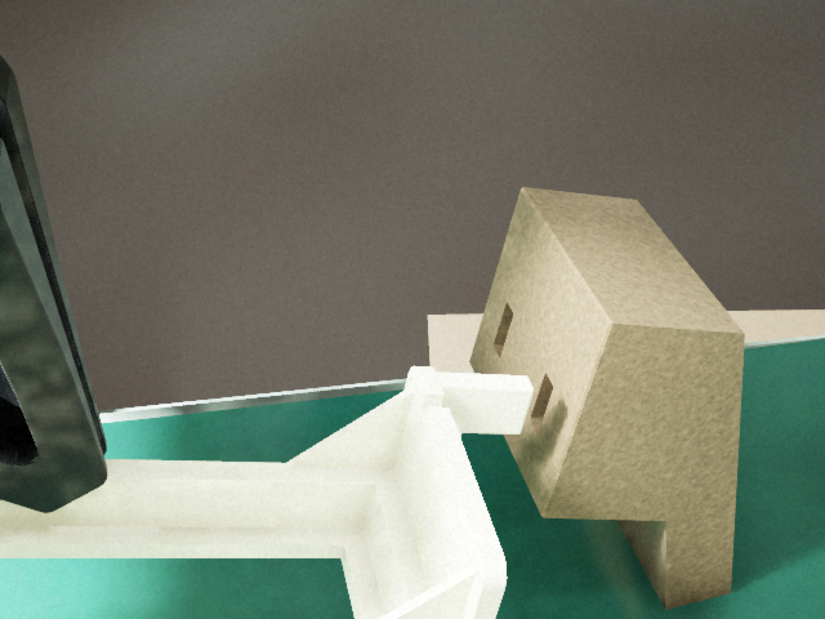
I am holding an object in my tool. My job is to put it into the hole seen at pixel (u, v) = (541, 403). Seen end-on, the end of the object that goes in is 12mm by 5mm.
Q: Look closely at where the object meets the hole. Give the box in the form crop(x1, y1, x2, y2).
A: crop(310, 259, 670, 619)
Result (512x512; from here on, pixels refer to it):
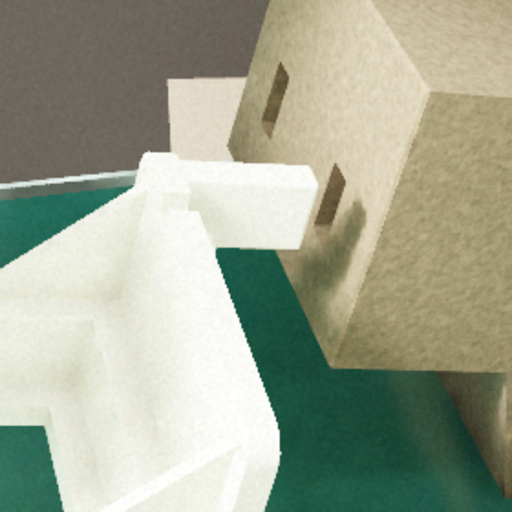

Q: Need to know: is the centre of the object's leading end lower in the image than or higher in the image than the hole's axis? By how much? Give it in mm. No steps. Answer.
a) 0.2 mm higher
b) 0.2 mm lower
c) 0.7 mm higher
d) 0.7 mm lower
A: d

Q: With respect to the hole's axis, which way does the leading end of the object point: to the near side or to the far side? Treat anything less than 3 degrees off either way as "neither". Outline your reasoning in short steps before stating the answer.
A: If it were straight, the object would be seen about 67° from end-on
It's seen about 68° from end-on
Its rear end leans 68 - 67 = 1° to the far side, so its leading end points to the near side
=> neither

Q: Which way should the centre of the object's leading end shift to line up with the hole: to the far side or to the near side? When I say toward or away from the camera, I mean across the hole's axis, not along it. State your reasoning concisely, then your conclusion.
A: Leading end at (305, 208), hole at (329, 204)
Gap along the axis ≈ 9.9 mm
Pushed straight in, it lands at (367, 211)
Its miss has a component of 38.5 px to the near side
Scale that way ≈ 2.8 px/mm
Offset = 38.5 / 2.8 = 13.8 mm
=> far side
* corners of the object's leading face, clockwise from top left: (310, 164), (320, 185), (299, 251), (290, 229)
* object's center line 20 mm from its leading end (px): (173, 203)
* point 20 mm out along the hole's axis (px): (207, 198)
